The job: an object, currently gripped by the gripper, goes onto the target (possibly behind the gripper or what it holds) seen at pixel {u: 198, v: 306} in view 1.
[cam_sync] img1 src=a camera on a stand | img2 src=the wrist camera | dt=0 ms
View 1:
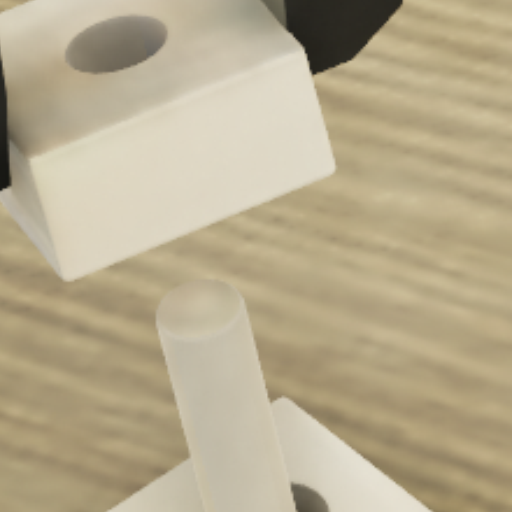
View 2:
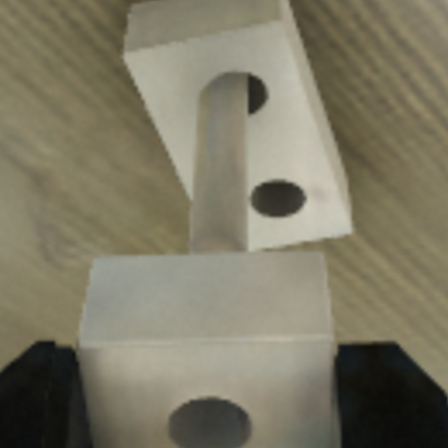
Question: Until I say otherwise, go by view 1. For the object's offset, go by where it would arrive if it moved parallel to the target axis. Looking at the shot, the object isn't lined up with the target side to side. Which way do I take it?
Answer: Right
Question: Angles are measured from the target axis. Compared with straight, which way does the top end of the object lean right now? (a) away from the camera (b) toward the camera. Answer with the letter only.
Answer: a
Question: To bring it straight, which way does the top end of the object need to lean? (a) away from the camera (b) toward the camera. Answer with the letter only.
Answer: b
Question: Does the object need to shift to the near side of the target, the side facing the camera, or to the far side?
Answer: near
